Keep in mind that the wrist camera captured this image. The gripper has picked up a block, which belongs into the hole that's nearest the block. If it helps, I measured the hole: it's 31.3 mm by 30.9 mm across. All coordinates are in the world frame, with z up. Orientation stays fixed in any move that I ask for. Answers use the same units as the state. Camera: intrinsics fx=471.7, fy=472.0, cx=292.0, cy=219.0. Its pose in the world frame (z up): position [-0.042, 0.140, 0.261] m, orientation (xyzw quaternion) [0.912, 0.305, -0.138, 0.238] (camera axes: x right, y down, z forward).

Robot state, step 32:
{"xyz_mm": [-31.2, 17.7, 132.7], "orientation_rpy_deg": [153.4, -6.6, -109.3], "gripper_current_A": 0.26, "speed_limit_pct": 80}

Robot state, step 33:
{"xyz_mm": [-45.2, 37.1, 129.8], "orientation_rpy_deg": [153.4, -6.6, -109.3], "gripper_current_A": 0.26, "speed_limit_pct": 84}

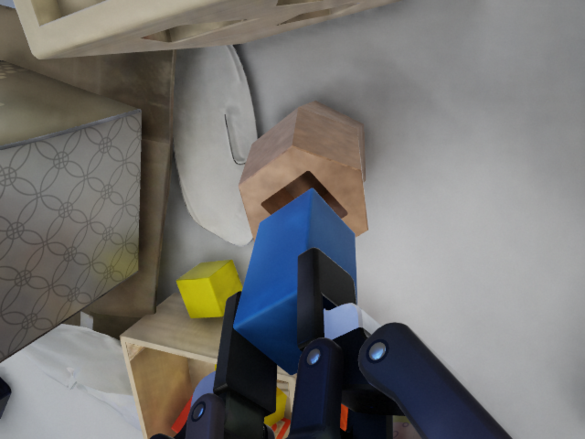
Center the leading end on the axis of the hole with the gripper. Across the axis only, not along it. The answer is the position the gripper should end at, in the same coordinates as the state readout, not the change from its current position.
[-43.3, 28.2, 129.0]

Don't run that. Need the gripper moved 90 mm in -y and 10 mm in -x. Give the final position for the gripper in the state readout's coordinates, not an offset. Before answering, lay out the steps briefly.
Now at [-45.2, 37.1, 129.8]
Move by [-10.0, -90.0, 0.0]
x: -45.2 - 10.0 = -55.2
y: 37.1 - 90.0 = -52.9
z: 129.8 + 0.0 = 129.8
Final answer: [-55.2, -52.9, 129.8]

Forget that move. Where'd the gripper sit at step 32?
[-31.2, 17.7, 132.7]
